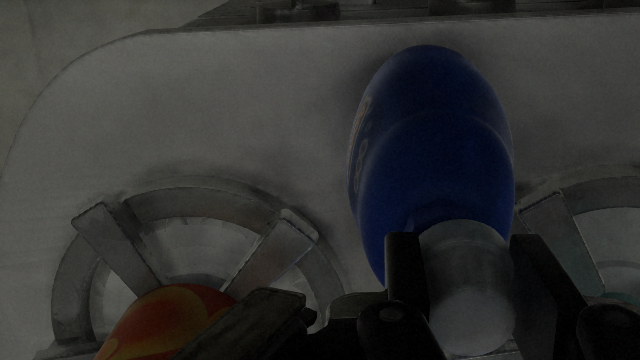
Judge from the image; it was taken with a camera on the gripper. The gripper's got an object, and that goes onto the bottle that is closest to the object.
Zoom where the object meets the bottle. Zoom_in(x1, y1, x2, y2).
zoom_in(380, 170, 570, 360)
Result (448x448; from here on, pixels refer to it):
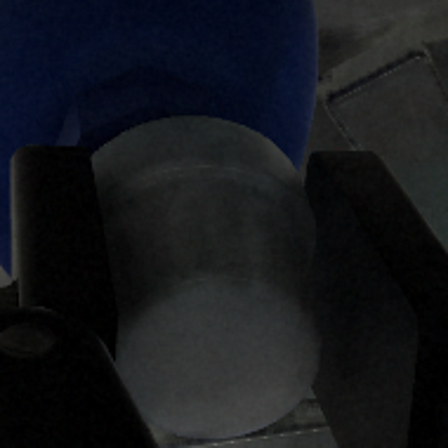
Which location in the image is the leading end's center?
(183, 218)
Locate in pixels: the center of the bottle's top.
(151, 192)
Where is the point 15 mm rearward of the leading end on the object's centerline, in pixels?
(203, 305)
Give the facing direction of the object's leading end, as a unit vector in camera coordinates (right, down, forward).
[0.04, -0.45, 0.89]
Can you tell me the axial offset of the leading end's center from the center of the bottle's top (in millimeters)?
3 mm
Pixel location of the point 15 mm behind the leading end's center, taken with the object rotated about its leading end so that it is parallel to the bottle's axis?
(200, 287)
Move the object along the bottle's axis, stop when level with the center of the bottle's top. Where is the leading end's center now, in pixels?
(181, 206)
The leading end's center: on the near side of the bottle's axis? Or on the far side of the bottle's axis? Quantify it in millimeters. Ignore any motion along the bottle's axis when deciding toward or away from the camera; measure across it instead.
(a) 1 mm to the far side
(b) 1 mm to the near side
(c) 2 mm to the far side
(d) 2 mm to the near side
c
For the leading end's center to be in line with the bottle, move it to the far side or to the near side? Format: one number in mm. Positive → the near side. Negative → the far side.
2
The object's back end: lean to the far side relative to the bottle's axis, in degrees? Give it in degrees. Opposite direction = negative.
8
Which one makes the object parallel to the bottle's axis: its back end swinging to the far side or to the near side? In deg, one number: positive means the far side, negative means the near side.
-8
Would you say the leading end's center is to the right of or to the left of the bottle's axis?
right
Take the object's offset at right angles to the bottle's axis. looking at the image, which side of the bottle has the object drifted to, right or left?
right
